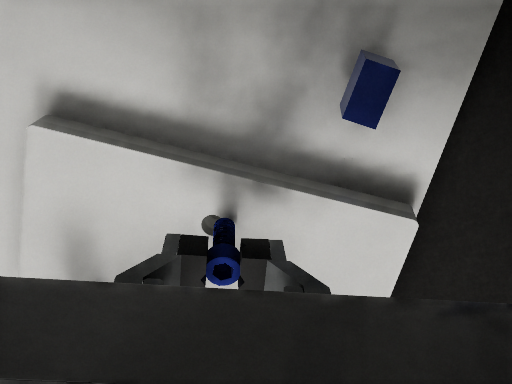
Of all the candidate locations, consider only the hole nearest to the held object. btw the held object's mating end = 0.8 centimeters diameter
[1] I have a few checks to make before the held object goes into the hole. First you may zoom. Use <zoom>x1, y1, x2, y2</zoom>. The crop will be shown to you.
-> <zoom>180, 180, 280, 280</zoom>
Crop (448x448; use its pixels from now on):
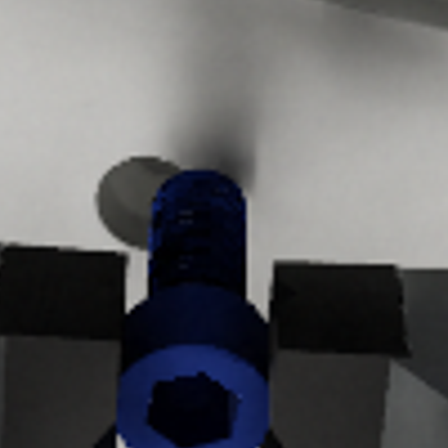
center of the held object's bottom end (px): [199, 204]
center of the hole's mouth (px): [147, 204]
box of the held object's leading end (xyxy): [151, 164, 246, 243]
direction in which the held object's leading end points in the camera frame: [-0.03, -0.50, 0.87]
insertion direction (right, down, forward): [0.09, -0.41, 0.91]
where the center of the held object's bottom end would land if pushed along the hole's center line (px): [203, 191]
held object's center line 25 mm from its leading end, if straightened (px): [152, 356]

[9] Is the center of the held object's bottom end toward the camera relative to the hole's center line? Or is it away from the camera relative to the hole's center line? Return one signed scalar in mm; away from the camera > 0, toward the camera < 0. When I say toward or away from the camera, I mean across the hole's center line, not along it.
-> -3

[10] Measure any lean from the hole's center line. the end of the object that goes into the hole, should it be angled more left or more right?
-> right

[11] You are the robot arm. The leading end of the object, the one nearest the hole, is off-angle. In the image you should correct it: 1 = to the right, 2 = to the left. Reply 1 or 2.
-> 1

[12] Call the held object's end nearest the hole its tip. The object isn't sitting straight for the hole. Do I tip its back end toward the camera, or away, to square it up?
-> Toward
